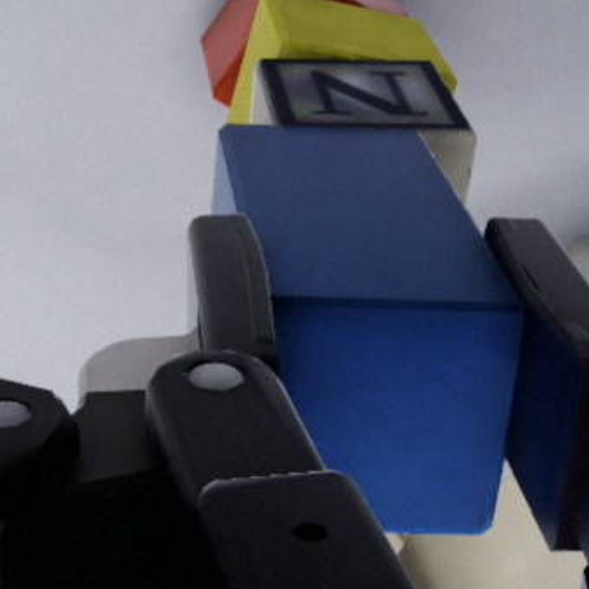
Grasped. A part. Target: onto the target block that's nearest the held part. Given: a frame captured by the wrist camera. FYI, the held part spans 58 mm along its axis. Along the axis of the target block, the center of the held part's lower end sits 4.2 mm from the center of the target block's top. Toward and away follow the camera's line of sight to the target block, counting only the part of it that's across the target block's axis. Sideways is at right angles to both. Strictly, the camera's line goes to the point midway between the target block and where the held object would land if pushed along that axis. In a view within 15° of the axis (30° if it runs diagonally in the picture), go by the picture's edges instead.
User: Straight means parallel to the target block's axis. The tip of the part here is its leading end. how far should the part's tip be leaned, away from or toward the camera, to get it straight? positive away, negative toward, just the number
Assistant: -5°
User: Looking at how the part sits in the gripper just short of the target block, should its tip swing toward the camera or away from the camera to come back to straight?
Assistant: Its tip should swing 5° toward the camera.
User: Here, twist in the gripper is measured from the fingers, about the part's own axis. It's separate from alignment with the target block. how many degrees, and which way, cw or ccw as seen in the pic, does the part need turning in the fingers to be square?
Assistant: 2° ccw
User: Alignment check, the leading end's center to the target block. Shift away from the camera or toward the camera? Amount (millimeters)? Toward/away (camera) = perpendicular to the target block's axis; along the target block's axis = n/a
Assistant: 5.7 mm away
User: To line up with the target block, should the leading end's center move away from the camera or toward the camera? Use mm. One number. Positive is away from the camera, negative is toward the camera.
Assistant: +5.7
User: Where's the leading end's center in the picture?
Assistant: (310, 220)
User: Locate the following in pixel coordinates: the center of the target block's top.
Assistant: (367, 220)
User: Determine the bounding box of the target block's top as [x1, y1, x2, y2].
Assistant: [260, 127, 480, 307]
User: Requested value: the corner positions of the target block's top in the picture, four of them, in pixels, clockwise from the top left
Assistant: (276, 127), (480, 131), (451, 307), (260, 305)
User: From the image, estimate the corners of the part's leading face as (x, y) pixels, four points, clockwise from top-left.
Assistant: (216, 121), (422, 129), (398, 313), (202, 307)
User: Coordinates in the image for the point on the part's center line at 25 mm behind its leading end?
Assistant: (335, 293)
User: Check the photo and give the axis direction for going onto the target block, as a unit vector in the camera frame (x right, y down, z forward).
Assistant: [-0.05, -0.48, 0.88]
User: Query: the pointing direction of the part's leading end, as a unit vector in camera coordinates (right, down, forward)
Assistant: [-0.03, -0.40, 0.92]
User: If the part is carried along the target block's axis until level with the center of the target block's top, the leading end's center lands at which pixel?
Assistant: (305, 207)
